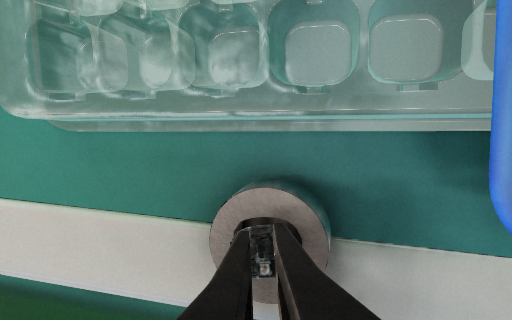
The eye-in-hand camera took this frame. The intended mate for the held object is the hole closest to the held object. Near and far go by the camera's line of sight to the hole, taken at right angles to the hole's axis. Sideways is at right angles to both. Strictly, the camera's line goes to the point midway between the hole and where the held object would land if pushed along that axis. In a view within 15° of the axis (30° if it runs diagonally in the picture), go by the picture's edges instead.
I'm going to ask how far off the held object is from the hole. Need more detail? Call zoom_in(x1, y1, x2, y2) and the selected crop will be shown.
zoom_in(210, 170, 330, 290)
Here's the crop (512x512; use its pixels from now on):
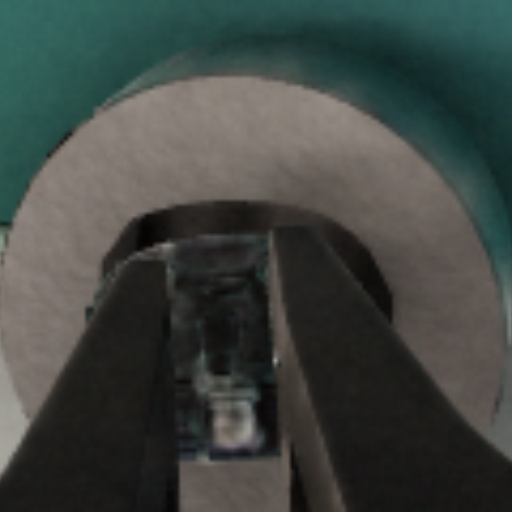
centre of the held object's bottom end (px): (226, 348)
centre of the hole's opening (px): (241, 328)
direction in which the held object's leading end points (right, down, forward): [-0.02, -0.25, 0.97]
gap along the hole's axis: 4 mm
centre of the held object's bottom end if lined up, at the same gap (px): (231, 346)
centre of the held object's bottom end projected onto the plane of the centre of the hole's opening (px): (236, 330)

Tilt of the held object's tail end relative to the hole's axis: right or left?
right

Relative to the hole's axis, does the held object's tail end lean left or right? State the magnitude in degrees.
right, 16°
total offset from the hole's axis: 0 mm
